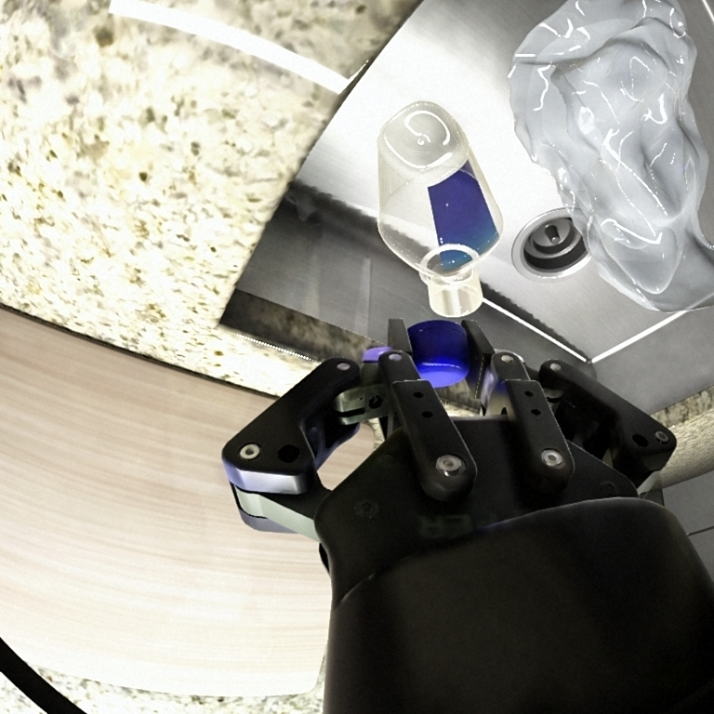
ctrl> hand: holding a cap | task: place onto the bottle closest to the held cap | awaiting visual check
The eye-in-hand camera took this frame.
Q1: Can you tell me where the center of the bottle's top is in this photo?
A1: (456, 300)

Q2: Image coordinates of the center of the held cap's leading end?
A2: (433, 337)

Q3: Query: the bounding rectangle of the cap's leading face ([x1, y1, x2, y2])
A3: [401, 319, 465, 352]

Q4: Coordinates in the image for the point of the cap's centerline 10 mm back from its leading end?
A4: (435, 356)

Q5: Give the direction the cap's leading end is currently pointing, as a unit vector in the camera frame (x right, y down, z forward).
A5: [0.02, -0.89, 0.45]

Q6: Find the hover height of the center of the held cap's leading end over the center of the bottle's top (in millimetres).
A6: 15.2 mm

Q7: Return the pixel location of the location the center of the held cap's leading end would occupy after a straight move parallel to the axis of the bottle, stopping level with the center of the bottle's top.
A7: (431, 310)

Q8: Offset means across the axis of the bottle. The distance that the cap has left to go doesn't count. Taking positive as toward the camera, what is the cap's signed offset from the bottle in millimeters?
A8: -5.1 mm

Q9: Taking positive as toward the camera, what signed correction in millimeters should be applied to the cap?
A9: +5.1 mm

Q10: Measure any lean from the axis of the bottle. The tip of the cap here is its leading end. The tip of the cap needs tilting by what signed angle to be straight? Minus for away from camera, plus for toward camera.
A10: -4°

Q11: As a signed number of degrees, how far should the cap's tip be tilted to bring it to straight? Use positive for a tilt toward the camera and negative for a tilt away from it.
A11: -4°
